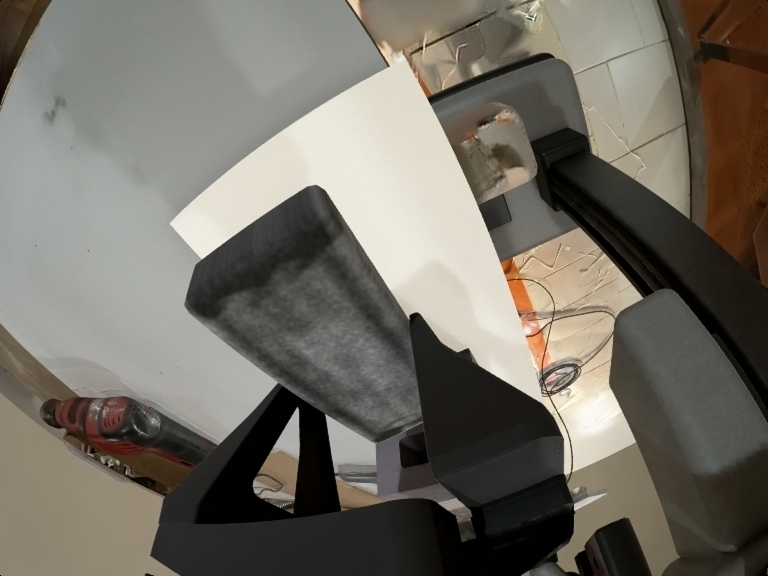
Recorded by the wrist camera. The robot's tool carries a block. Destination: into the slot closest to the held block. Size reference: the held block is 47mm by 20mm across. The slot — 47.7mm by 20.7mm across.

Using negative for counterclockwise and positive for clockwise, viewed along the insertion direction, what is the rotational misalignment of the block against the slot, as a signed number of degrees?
-12°
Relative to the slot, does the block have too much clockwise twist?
No.
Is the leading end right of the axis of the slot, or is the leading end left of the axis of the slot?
right
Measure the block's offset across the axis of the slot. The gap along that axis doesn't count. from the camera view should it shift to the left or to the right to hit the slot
to the left
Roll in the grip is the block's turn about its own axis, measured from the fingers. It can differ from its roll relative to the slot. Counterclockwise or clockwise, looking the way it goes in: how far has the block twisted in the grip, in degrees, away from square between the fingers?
counterclockwise, 7 degrees
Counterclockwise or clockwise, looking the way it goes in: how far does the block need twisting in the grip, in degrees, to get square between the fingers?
clockwise, 7 degrees
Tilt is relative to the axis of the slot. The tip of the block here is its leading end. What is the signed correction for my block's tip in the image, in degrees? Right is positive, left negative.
5°
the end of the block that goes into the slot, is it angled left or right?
left
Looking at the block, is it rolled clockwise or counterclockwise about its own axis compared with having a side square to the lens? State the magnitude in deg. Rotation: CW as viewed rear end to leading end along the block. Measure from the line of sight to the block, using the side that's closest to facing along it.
clockwise, 22°
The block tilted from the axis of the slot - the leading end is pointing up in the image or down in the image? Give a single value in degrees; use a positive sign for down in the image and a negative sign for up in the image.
-6
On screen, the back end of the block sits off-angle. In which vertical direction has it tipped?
Down
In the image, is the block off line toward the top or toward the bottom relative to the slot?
Toward the top
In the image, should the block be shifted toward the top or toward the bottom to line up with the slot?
Toward the bottom
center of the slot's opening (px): [435, 443]
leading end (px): [410, 410]
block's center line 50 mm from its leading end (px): [364, 366]
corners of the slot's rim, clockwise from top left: [398, 439], [470, 416], [477, 447], [401, 469]
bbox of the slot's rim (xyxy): [398, 416, 477, 469]
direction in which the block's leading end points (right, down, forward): [0.41, 0.62, 0.66]
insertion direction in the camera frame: [0.49, 0.66, 0.56]
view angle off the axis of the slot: 30°
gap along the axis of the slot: 39.4 mm
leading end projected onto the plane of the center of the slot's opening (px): [439, 436]
